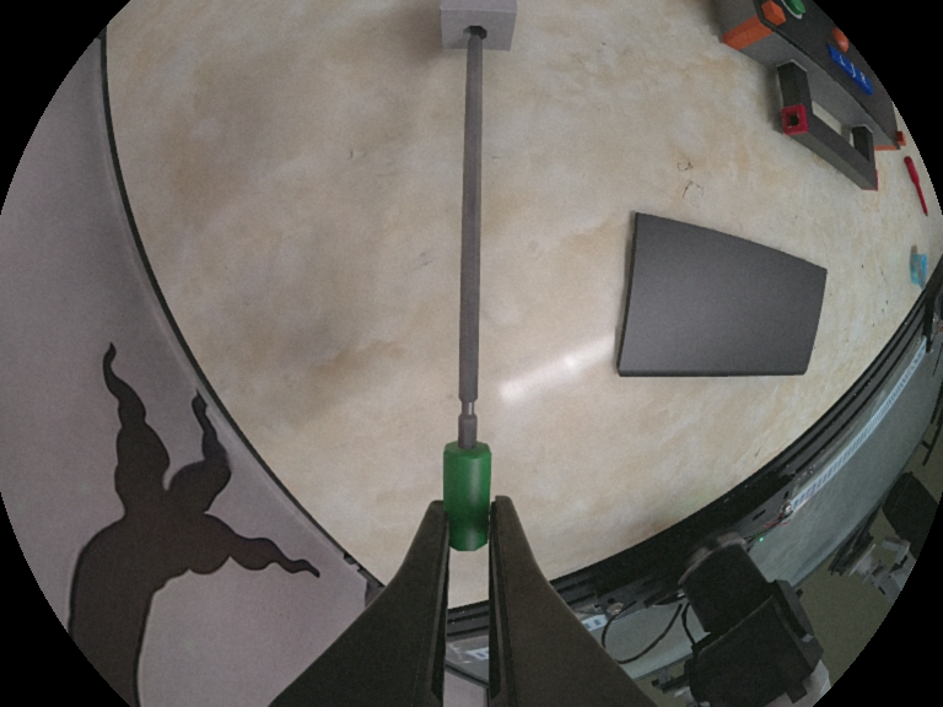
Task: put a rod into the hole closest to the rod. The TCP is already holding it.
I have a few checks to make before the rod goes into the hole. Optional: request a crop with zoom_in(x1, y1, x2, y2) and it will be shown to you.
zoom_in(410, 0, 540, 130)
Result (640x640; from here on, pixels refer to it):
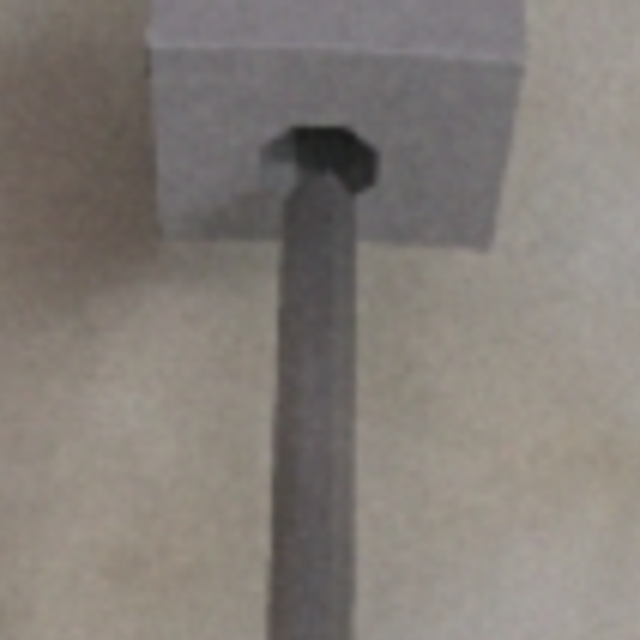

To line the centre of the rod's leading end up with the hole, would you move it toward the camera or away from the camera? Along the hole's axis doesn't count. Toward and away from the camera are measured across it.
away

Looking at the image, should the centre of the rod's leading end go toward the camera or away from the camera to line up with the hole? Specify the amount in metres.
away, 0.002 m

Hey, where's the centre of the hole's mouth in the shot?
(318, 165)

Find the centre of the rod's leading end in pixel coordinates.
(319, 178)

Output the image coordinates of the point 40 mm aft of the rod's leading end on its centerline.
(310, 592)

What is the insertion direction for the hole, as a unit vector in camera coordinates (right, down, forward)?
[0.02, -1.00, -0.09]

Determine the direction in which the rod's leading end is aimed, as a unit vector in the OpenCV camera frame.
[0.02, -1.00, -0.08]

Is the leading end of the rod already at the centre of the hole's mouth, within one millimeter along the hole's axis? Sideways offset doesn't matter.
no

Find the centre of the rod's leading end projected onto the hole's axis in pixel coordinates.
(317, 195)

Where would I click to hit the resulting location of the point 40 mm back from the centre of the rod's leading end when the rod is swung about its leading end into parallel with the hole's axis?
(308, 595)

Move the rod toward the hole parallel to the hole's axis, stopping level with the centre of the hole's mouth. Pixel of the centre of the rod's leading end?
(320, 149)

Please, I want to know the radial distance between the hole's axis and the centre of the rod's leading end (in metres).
0.002 m
